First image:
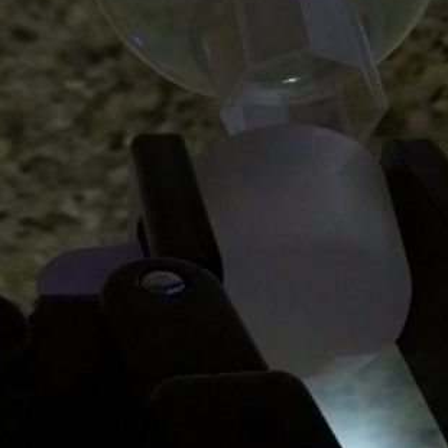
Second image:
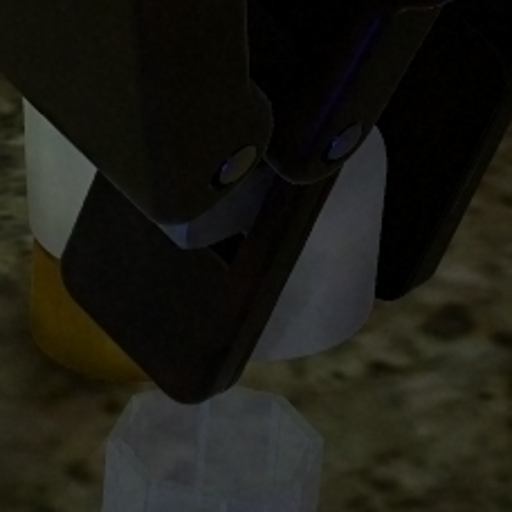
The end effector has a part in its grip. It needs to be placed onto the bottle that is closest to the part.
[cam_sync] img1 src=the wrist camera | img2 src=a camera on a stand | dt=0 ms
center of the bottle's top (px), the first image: [304, 111]
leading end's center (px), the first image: [277, 204]
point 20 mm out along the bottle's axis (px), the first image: [329, 216]
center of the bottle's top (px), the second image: [215, 438]
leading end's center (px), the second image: [239, 288]
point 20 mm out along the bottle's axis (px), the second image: [229, 277]
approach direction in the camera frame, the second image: [-0.05, 0.86, 0.50]
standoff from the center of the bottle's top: 15.0 mm
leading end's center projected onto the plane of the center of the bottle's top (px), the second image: [229, 407]
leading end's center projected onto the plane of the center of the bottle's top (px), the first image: [261, 127]

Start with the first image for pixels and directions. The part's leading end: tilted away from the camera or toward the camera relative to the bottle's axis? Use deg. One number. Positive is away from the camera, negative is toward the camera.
0.7

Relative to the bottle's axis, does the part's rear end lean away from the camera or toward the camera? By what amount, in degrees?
0.7° toward

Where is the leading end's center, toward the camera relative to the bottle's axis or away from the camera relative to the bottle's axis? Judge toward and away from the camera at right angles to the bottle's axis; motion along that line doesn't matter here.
away

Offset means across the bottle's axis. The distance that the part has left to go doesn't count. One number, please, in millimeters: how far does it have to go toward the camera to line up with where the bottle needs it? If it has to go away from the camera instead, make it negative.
+1.3 mm

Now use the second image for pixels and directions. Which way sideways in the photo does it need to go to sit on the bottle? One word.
left

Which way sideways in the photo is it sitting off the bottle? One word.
right
